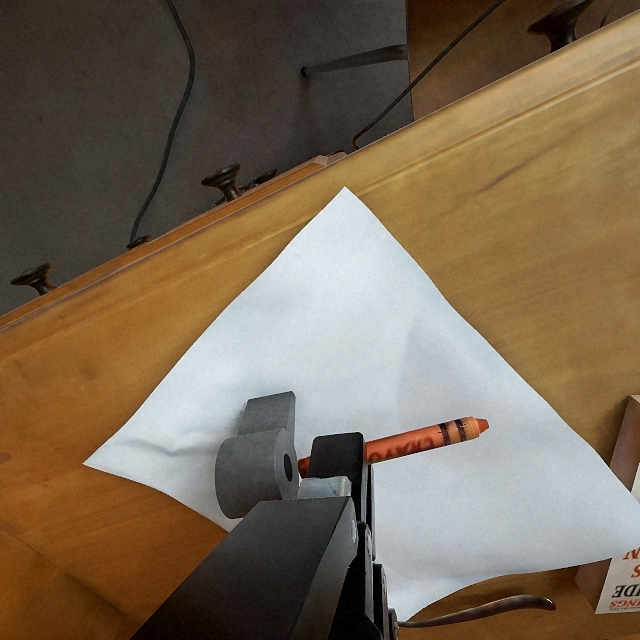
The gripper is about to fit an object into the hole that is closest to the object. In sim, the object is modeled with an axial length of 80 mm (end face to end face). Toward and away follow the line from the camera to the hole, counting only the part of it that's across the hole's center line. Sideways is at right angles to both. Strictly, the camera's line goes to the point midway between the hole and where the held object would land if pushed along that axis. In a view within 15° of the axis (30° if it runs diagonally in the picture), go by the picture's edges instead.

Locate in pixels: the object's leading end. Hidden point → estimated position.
(300, 469)

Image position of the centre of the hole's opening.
(288, 467)

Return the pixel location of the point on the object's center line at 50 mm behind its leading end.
(414, 441)

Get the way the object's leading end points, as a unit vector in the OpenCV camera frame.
[-0.96, 0.27, 0.09]

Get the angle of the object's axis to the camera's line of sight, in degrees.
76°

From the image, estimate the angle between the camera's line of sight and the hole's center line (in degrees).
73°

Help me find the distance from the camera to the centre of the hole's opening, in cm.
16.6 cm

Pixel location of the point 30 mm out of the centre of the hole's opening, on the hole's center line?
(354, 456)

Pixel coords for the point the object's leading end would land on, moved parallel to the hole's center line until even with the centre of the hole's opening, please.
(286, 472)

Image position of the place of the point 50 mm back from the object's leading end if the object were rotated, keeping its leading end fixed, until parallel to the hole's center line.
(417, 451)

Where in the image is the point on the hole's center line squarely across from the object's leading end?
(302, 465)

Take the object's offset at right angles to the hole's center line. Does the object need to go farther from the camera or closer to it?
Farther from the camera, by 4 mm.

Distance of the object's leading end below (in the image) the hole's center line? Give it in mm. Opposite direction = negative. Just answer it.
+2

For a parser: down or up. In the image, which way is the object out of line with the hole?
down

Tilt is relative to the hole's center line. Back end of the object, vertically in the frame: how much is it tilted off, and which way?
4°, up

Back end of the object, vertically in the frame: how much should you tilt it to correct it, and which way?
4°, down
